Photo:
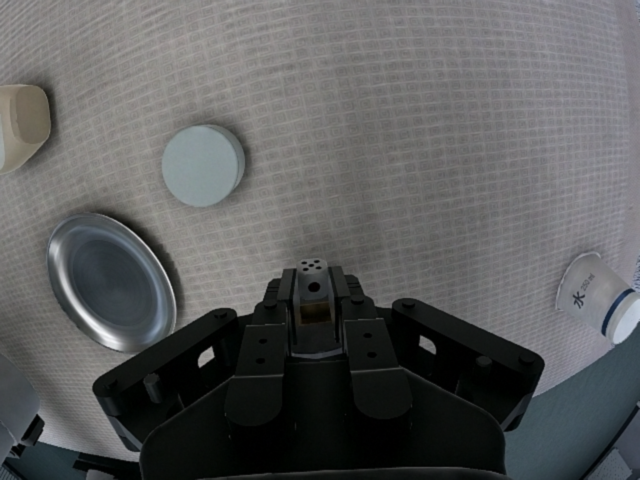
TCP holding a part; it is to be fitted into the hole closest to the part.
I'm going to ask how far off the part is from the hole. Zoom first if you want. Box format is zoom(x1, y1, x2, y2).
zoom(260, 220, 370, 330)
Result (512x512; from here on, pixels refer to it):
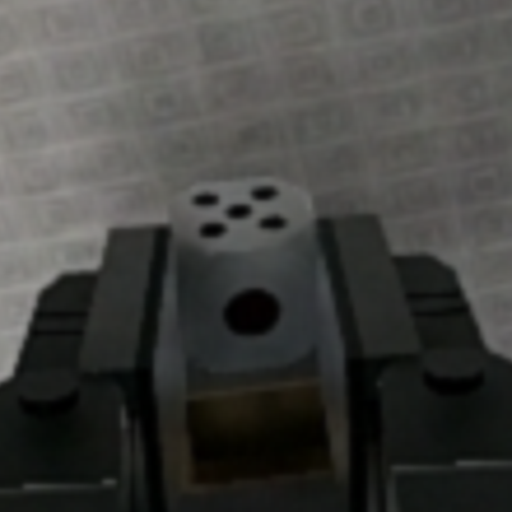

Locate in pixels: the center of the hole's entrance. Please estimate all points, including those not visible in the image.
(256,433)

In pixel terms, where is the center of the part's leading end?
(247,333)

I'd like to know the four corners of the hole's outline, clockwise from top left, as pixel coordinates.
(181,400), (328,382), (338,468), (178,487)

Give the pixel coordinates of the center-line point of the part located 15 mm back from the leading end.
(239,222)

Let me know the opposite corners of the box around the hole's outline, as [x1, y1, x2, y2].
[178, 382, 338, 487]

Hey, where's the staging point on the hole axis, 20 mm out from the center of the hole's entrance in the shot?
(232,292)

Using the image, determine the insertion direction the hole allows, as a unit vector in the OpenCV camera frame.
[0.13, 0.92, 0.38]

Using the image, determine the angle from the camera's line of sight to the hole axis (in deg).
55°

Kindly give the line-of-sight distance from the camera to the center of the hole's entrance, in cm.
17.7 cm

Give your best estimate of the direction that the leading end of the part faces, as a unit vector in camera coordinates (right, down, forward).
[0.04, 0.90, 0.43]

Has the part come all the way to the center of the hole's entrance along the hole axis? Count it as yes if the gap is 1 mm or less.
no

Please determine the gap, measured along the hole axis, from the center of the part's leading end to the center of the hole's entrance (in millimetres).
15 mm

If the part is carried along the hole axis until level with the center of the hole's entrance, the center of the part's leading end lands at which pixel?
(264,435)

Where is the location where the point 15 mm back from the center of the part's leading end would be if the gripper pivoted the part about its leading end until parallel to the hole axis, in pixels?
(228,219)

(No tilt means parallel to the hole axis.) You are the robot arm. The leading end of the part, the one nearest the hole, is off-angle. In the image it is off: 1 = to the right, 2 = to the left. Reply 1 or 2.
2

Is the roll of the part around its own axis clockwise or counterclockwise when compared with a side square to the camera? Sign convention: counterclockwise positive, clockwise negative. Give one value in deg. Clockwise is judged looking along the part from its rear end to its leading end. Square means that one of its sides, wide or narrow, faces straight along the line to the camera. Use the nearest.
5

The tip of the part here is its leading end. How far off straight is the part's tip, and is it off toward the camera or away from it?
4°, away from the camera

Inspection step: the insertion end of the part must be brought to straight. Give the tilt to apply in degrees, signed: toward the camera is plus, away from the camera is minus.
4°

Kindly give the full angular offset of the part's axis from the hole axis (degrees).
6°
